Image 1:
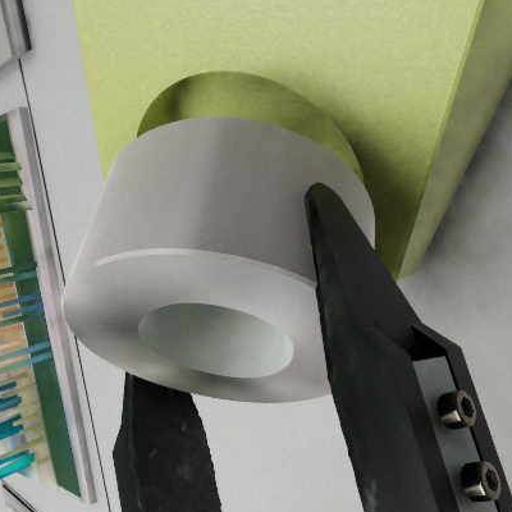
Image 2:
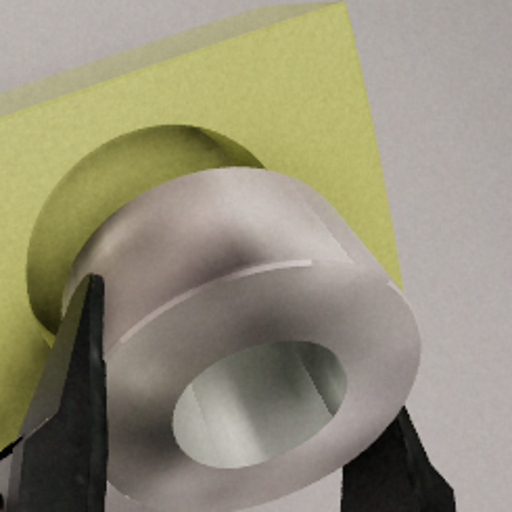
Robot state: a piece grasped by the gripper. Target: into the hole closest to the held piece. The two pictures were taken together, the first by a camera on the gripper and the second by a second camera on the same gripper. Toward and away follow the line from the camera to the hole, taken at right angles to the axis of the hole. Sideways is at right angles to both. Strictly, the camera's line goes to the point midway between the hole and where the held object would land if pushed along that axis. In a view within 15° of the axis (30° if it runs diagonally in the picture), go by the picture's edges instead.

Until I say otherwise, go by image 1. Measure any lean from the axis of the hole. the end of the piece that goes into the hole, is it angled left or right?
left
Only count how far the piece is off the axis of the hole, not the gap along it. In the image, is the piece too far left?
No
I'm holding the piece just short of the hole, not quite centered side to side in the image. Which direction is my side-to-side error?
Rightward.
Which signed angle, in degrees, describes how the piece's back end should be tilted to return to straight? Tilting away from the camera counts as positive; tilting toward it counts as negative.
-6.1°
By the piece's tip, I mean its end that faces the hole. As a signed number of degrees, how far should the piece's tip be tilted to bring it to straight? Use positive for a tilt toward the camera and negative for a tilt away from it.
-6.1°
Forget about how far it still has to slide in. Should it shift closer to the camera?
No
